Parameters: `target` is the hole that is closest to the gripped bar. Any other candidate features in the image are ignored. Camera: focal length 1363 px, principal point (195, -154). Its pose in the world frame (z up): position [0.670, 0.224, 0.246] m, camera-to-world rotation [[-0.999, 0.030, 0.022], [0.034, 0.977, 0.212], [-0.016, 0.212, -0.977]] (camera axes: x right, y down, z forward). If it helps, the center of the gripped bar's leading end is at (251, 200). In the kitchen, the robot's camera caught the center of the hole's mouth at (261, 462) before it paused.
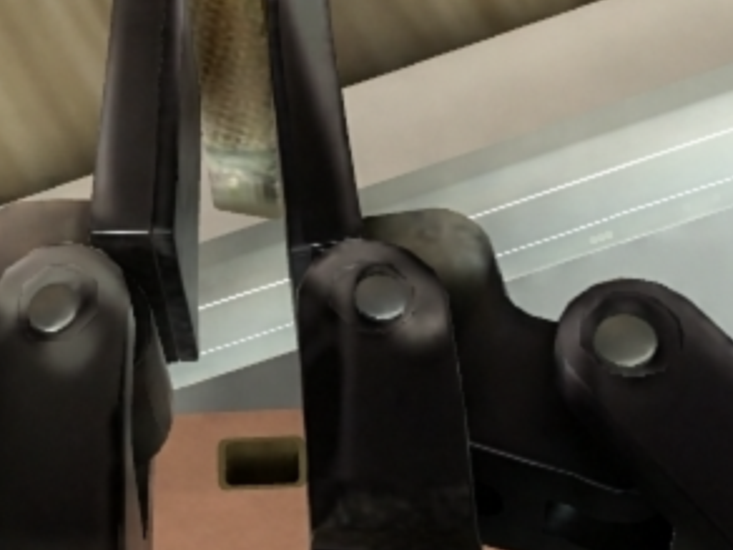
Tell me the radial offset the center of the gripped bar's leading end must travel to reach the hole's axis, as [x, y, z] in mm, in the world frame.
[1.8, -0.8, -2.2]
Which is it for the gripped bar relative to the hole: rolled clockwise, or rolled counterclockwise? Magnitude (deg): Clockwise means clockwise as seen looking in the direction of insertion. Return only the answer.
15 deg clockwise
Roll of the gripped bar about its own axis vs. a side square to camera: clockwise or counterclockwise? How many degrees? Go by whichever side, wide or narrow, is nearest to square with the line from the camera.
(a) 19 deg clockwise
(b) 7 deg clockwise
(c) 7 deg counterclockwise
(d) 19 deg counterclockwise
a
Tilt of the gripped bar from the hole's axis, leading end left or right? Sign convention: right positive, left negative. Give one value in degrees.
+1
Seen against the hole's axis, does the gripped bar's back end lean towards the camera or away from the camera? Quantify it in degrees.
8 deg towards
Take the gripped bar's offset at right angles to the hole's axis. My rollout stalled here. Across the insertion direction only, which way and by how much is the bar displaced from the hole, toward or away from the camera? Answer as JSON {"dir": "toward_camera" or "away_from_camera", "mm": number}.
{"dir": "toward_camera", "mm": 2.4}
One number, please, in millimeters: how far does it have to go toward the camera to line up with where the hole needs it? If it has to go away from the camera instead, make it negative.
-2.4 mm
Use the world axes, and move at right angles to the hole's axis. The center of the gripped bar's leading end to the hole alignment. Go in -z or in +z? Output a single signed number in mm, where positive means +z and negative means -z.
-2.2
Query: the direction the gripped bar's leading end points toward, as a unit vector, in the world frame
[-0.06, 0.87, -0.48]
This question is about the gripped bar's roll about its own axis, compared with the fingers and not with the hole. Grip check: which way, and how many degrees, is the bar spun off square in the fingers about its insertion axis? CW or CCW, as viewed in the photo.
CW 14°
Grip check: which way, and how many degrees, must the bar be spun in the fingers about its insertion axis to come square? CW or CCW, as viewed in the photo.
CCW 14°
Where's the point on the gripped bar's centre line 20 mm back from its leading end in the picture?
(239, 101)
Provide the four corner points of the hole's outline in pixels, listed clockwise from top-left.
(224, 442), (297, 439), (300, 483), (224, 486)
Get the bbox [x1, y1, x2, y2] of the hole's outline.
[224, 439, 300, 486]
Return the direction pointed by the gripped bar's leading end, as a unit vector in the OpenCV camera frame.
[0.10, 0.75, 0.66]
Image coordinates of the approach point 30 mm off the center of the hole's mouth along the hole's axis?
(250, 337)
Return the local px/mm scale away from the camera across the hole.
6.1
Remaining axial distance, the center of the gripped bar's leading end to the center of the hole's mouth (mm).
60.1 mm
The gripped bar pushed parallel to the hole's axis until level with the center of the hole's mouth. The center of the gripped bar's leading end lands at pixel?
(274, 476)
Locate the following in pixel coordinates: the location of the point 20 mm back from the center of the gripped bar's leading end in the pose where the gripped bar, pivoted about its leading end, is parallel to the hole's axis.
(241, 83)
